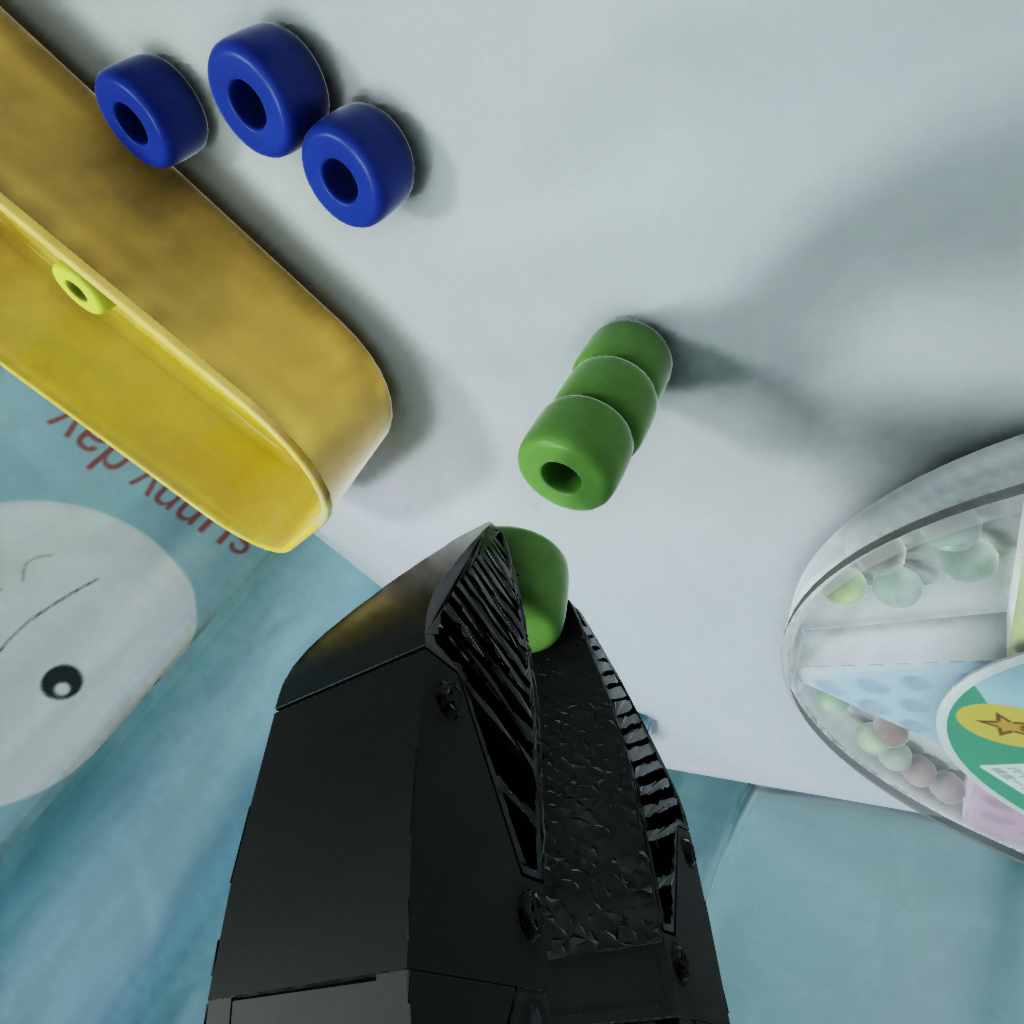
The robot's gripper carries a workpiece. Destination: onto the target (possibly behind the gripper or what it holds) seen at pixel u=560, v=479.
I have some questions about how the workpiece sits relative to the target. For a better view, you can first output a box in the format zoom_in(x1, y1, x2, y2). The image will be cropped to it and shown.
zoom_in(410, 390, 640, 620)
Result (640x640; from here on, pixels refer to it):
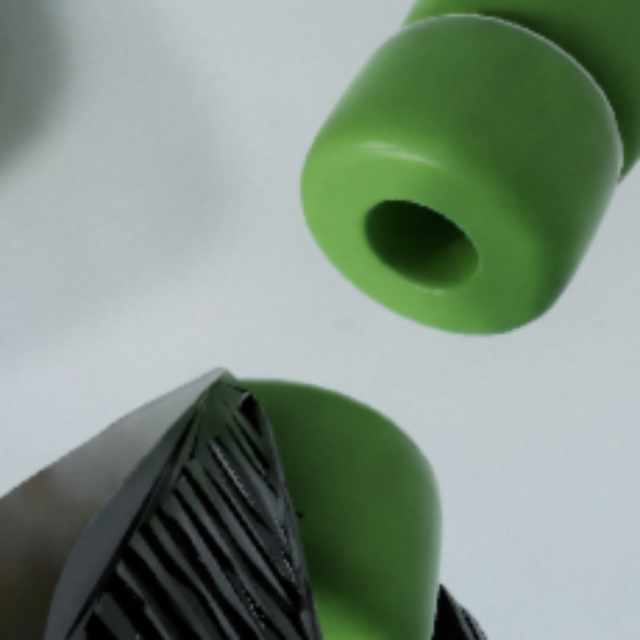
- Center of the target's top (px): [419, 248]
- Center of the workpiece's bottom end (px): [284, 465]
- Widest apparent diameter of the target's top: 279 px
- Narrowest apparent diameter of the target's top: 164 px
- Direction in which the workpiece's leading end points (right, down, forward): [0.15, -0.76, 0.63]
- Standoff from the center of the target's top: 26.5 mm
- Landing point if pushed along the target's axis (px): [412, 247]
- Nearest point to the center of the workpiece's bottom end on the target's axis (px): [292, 467]
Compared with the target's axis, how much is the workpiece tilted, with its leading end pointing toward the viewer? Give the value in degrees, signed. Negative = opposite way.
-9.5
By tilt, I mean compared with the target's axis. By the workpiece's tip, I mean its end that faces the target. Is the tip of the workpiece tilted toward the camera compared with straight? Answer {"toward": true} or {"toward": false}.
{"toward": false}
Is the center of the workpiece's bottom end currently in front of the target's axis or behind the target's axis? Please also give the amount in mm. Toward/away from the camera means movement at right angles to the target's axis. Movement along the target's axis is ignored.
Behind, 0.5 mm
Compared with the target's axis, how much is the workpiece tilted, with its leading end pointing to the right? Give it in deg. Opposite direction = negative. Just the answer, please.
-16.4
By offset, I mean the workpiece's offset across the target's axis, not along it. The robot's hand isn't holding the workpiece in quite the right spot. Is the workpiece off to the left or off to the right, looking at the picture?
It's off to the left.
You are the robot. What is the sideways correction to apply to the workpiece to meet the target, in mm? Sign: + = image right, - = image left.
+0.7 mm
